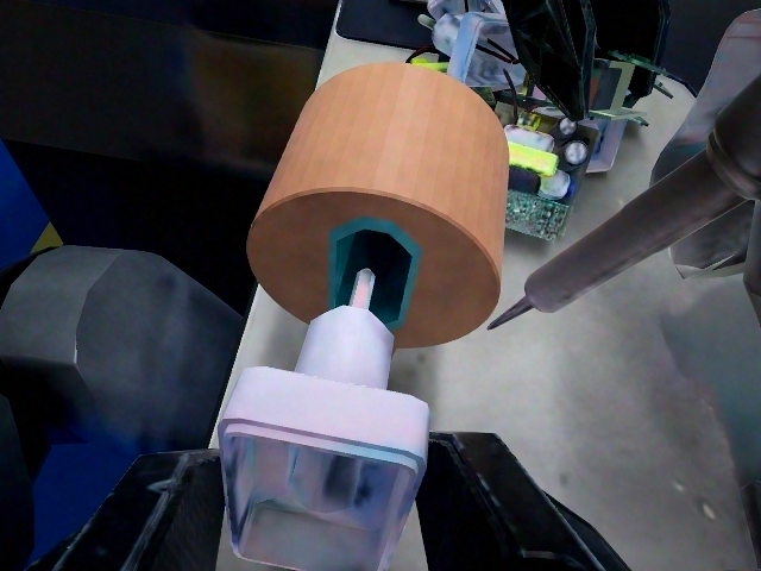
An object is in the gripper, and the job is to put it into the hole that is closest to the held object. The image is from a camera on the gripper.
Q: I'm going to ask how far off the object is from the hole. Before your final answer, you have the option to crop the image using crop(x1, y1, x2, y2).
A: crop(140, 101, 610, 571)
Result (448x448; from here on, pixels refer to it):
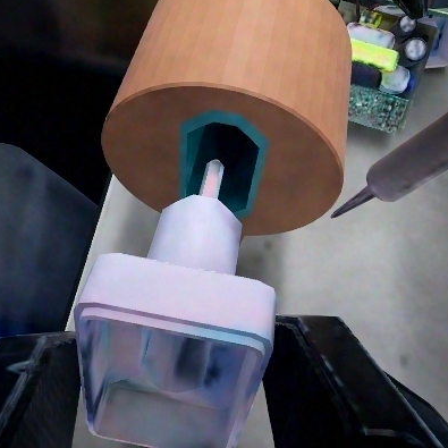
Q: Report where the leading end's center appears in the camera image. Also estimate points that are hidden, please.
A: [211, 193]
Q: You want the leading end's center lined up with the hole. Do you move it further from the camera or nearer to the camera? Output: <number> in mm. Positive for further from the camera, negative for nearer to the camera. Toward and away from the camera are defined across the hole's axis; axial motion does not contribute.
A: 0
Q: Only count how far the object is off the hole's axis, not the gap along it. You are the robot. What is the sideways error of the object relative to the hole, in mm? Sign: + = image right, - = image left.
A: -1 mm
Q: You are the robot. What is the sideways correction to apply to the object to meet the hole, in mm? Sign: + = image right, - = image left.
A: +1 mm
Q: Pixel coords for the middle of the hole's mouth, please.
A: [219, 174]
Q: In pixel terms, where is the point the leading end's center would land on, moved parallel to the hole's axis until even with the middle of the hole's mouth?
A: [216, 174]
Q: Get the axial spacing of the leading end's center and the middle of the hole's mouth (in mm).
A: 6
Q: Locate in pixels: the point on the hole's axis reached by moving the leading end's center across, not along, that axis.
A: [214, 193]
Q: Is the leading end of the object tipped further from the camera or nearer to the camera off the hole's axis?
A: further
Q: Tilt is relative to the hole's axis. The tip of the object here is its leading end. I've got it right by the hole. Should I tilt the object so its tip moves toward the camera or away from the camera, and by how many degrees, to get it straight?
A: Tip toward the camera, 13.5°
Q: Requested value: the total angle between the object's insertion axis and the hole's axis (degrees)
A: 13.5
